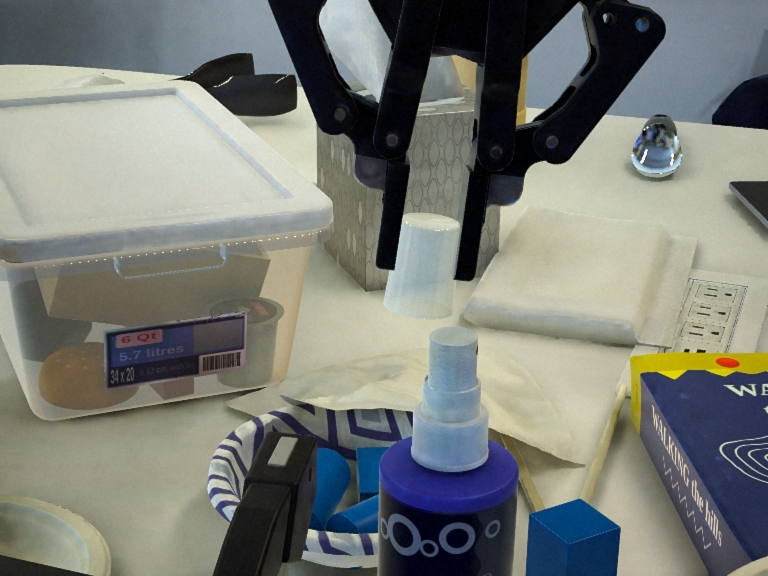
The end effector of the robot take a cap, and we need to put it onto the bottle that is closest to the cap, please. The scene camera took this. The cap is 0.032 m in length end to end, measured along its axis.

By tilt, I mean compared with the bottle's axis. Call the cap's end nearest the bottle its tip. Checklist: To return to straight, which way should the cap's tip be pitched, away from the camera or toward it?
The tip should be pitched 5° away from the camera.
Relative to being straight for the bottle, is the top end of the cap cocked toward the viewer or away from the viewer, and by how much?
Away from the viewer, 5°
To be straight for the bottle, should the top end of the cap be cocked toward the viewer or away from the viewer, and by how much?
Toward the viewer, 5°
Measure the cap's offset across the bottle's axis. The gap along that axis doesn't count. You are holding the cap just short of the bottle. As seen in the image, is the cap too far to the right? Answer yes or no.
No
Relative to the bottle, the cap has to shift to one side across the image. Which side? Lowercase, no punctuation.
right
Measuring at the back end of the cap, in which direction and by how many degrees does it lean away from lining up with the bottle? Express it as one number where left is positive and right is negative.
-6°
